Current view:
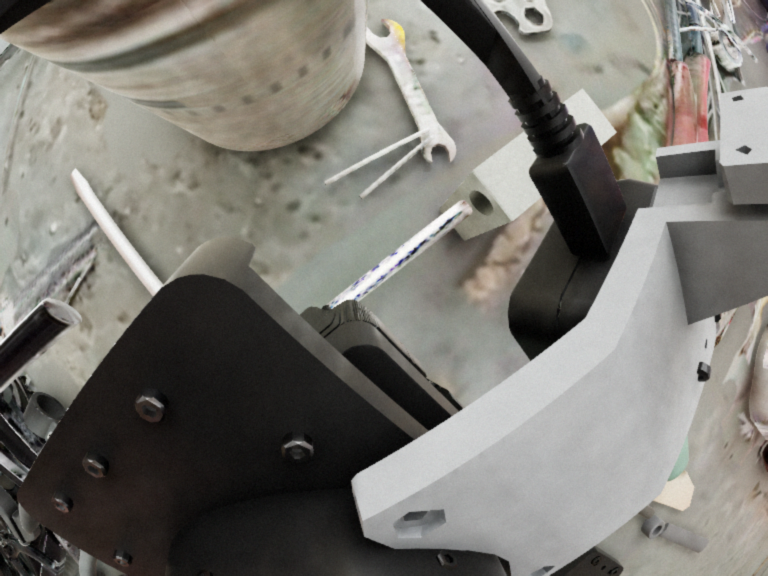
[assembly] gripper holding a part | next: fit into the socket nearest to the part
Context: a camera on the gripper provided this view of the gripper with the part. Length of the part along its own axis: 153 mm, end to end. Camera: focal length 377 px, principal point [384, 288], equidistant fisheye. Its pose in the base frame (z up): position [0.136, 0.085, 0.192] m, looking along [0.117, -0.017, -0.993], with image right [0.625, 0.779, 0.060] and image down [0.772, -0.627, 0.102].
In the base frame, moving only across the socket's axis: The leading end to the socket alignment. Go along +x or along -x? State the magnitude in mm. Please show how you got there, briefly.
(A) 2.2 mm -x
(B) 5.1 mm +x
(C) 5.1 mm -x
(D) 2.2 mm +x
Move down in the image ≈ 2.3 mm, along [1.00, 0.00, 0.09]
Move farther from the camera ≈ -0.8 mm, along [0.09, 0.00, -1.00]
x: 2.3 × 1.0 + -0.8 × 0.09 = 2.2 mm
=> D
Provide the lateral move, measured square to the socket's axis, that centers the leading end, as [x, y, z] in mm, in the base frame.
[2.2, 0.0, 1.1]
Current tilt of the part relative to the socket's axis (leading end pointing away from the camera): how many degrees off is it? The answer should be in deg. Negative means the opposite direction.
-6
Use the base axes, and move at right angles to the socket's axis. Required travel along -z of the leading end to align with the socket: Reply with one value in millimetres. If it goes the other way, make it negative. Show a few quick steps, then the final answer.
Move down in the image ≈ 2.3 mm, along [1.00, 0.00, 0.09]
Move farther from the camera ≈ -0.8 mm, along [0.09, 0.00, -1.00]
z: 2.3 × 0.09 + -0.8 × -1.0 = 1.0 mm
=> -1.0
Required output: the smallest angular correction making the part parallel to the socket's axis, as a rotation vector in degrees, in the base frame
[-6, 0, 0]
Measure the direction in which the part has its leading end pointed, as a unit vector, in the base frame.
[0.01, 0.99, 0.10]
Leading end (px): [467, 206]
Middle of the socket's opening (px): [481, 203]
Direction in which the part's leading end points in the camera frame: [0.79, -0.61, -0.12]
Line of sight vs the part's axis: 79°
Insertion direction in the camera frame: [0.78, -0.63, -0.02]
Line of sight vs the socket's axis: 71°
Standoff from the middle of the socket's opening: 4.7 mm
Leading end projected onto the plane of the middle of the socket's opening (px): [476, 198]
